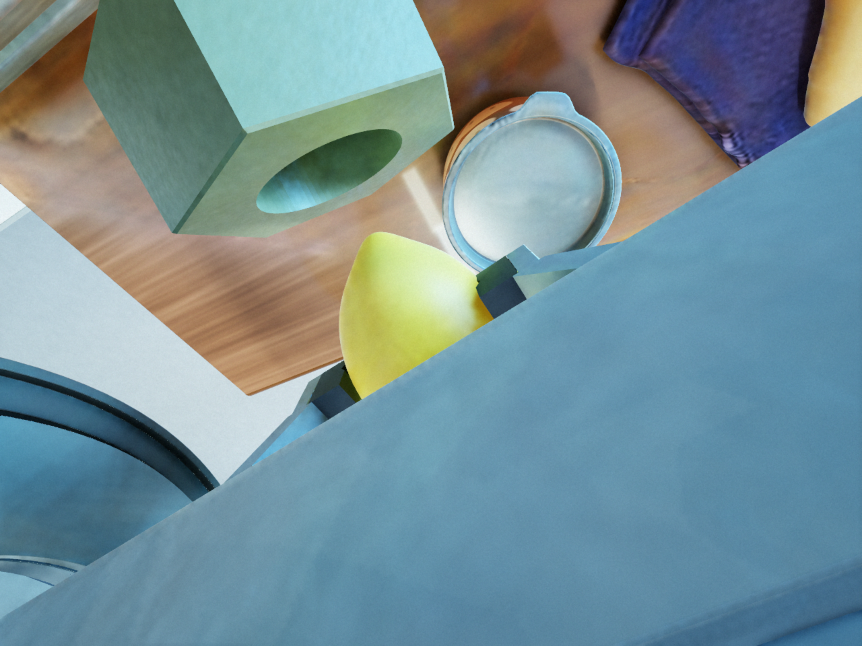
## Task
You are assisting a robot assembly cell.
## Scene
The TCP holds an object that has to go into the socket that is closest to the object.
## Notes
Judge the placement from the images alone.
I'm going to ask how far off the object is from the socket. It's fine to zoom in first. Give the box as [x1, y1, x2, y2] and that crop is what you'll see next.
[120, 30, 520, 430]
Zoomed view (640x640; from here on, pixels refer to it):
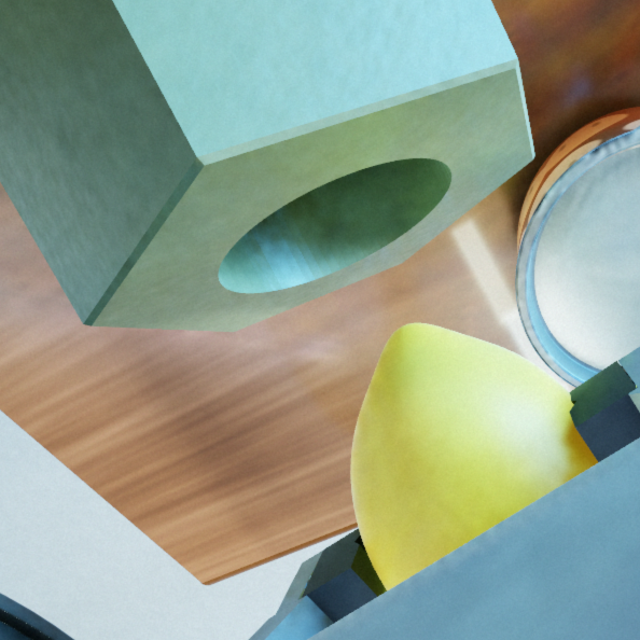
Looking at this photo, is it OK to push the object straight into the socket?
Not yet. Tilt the object's tail end 2° farther from the camera, pivoting on its leading end. Shift the object 2.0 mm left. Then guide it straight in.
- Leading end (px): (403, 326)
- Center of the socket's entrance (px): (340, 232)
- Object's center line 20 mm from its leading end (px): (460, 442)
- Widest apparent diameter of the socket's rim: 256 px
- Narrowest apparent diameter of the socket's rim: 84 px
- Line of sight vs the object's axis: 80°
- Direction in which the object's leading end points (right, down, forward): [-0.44, -0.89, -0.08]
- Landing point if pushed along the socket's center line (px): (351, 226)
